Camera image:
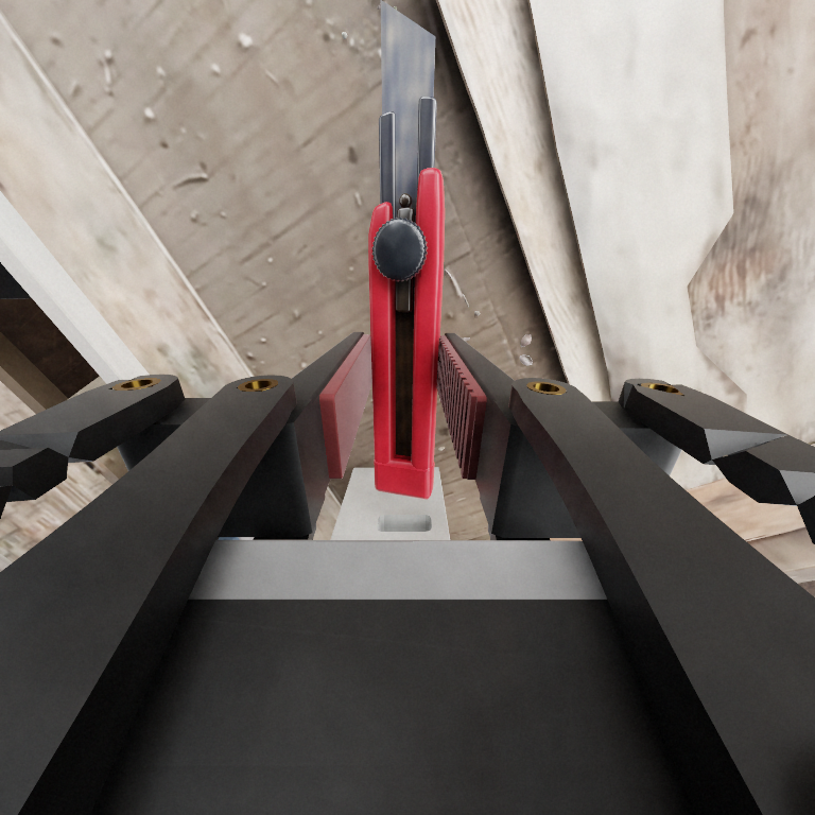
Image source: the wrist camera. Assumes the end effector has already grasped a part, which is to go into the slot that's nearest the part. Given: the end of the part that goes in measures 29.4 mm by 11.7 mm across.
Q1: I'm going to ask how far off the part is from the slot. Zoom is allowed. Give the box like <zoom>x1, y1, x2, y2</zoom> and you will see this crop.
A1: <zoom>240, 240, 630, 630</zoom>
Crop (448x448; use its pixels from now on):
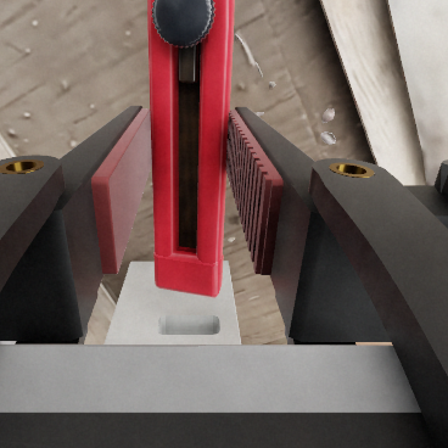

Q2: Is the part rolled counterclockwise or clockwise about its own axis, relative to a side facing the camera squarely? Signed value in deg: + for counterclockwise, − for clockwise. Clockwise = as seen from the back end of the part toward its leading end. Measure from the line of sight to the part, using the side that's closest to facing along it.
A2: -16

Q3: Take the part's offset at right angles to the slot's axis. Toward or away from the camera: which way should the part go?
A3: Away from the camera

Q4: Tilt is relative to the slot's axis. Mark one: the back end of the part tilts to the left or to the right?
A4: right

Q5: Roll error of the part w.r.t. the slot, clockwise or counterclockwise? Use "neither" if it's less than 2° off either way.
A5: Clockwise

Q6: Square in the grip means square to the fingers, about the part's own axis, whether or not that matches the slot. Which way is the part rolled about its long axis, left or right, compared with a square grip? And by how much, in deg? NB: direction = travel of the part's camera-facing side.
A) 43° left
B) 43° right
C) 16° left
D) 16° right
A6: C

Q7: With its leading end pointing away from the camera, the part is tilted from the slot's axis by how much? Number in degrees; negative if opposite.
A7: -2

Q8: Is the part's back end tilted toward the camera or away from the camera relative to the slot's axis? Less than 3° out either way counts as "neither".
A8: neither
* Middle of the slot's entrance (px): (188, 324)
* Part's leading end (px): (188, 288)
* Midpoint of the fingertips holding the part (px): (188, 138)
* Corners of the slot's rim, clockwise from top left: (159, 315), (219, 315), (220, 334), (156, 334)
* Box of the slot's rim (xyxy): [156, 315, 220, 334]
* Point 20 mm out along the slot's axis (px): (187, 291)
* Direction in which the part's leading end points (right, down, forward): [-0.01, 0.94, 0.34]
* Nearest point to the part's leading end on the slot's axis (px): (187, 281)
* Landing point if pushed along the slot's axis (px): (189, 332)
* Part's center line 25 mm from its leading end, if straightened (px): (186, 239)
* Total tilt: 2°
